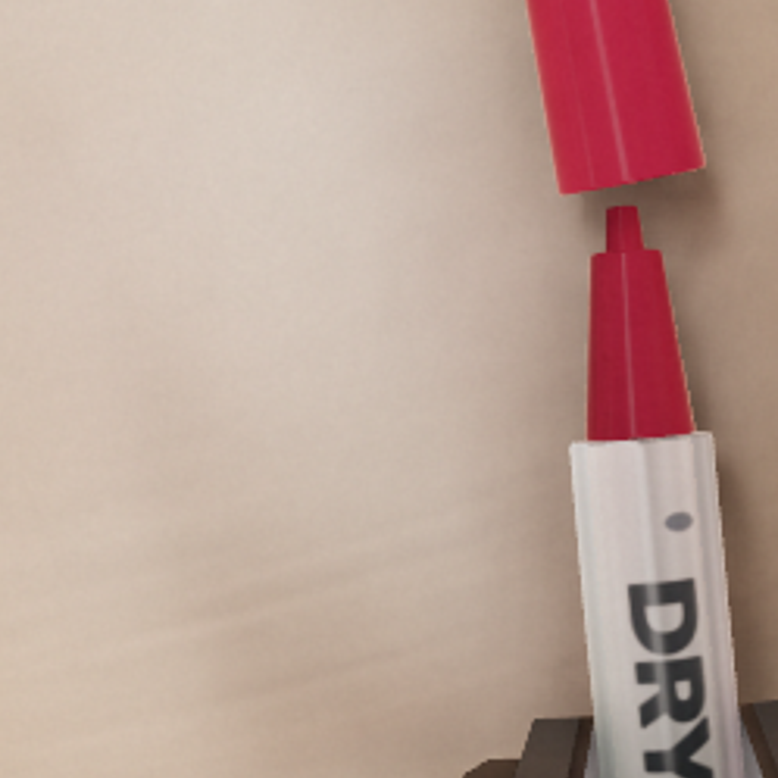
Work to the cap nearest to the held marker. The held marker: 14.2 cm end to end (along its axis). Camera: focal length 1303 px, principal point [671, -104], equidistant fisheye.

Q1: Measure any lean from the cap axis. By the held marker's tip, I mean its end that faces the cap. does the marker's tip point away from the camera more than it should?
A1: yes
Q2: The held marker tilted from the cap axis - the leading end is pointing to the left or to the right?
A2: right
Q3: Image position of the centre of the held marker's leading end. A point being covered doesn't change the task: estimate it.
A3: [621, 207]
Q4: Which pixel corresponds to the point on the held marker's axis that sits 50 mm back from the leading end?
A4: [660, 653]
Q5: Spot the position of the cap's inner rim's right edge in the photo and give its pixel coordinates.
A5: [696, 168]
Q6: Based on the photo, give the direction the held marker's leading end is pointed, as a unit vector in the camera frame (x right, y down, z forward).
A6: [-0.09, -0.93, 0.37]
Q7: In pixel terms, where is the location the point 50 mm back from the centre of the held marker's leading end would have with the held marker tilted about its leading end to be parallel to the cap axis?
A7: [711, 625]
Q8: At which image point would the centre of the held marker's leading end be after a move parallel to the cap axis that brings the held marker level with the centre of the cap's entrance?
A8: [616, 184]
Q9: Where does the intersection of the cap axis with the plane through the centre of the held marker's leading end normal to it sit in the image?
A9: [637, 204]
